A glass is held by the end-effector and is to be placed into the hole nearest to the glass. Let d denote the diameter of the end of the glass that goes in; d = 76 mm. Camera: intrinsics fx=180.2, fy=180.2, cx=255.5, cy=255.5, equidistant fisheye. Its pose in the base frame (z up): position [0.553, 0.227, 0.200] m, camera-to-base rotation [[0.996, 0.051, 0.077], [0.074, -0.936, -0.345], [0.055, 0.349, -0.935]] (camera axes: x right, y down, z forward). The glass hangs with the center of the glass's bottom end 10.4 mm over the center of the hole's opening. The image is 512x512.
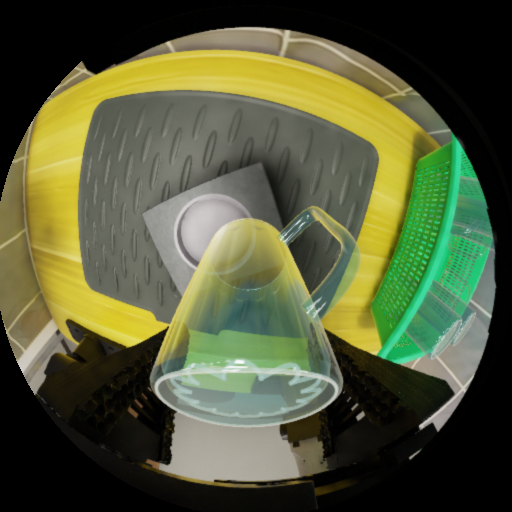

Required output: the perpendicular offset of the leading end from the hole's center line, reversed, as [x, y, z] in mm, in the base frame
[-34.8, 15.9, 0.0]
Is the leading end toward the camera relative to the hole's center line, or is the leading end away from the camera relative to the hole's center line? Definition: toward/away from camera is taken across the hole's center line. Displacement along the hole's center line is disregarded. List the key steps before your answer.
Leading end at (248, 257), hole at (213, 236)
Gap along the axis ≈ 10.4 mm
Pushed straight in, it lands at (247, 253)
Its miss has a component of 7.8 px away from the camera
Scale that way ≈ 0.97 px/mm
Offset = 7.8 / 0.97 = 8.0 mm
Final answer: Away
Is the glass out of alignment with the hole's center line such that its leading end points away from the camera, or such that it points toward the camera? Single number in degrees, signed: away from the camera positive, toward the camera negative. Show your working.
Leading end at (248, 257)
50 mm back along its center line: (247, 287)
If it were straight, that would be at (249, 283)
The difference has a component of 4.4 px away from the camera
At about 1.25 px/mm, that's 4.4 / 1.25 = 3.5 mm
Its back end leans asin(3.5 / 50) = 4° that way, so its leading end points toward the camera
Final answer: -4
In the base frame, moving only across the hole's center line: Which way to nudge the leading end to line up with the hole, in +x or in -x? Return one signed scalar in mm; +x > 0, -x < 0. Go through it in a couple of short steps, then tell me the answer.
Move right ≈ -37.4 mm, along [0.98, -0.22, 0.00]
Move away from the camera ≈ -8.0 mm, along [-0.22, -0.98, 0.00]
x: -37.4 × 0.98 + -8.0 × -0.22 = -34.9 mm
Final answer: -34.9
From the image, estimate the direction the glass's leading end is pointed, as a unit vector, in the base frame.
[0.02, 0.07, -1.00]
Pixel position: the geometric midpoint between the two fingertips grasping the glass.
(247, 333)
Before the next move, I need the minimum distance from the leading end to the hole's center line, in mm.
38.3 mm
